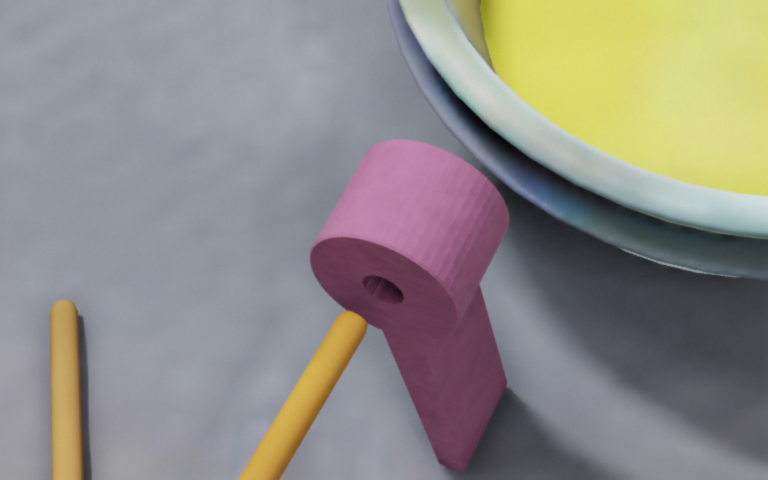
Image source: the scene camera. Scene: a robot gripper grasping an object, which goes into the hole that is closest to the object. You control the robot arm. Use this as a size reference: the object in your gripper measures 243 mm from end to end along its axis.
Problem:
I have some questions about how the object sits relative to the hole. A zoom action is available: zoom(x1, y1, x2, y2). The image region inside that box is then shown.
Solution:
zoom(220, 190, 460, 430)
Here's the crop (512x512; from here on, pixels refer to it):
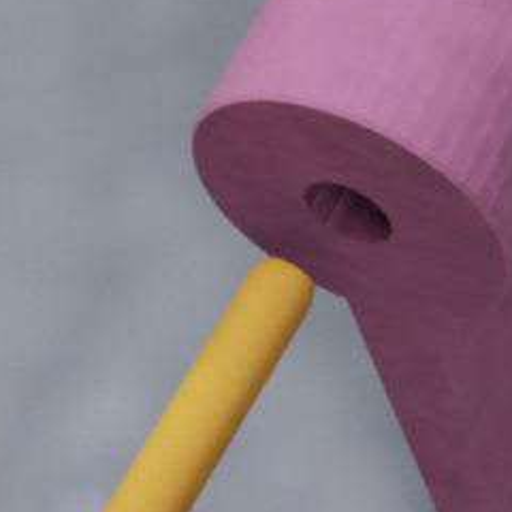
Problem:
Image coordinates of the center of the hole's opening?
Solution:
(348, 212)
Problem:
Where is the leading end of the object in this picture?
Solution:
(290, 273)
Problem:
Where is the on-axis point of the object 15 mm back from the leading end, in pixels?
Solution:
(207, 409)
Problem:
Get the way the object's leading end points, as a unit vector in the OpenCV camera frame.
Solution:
[0.49, -0.80, 0.34]
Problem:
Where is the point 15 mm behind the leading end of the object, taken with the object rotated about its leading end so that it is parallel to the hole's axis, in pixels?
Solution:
(218, 404)
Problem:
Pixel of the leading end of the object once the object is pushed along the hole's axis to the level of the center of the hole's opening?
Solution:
(329, 202)
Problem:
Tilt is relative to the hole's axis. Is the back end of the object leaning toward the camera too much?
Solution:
No
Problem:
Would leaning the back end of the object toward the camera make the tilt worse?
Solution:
No
